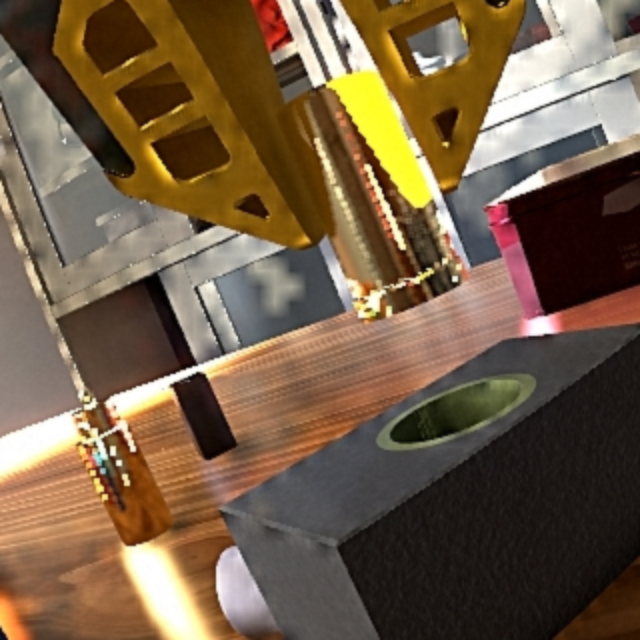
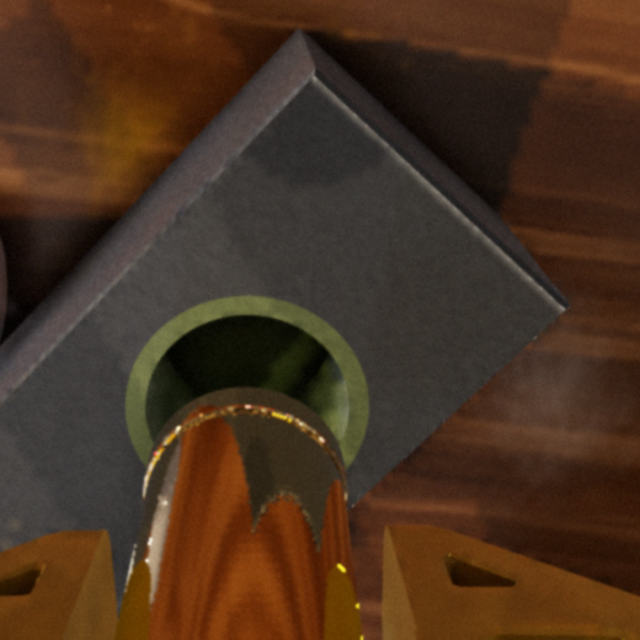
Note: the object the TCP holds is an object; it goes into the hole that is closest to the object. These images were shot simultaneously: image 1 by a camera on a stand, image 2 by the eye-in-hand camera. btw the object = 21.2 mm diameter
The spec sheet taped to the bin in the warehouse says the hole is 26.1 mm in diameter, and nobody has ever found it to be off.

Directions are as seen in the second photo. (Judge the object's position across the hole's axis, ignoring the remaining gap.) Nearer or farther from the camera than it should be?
nearer
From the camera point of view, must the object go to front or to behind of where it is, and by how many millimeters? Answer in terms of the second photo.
To behind, 3.5 mm
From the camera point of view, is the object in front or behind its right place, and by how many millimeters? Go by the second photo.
In front, 3.5 mm
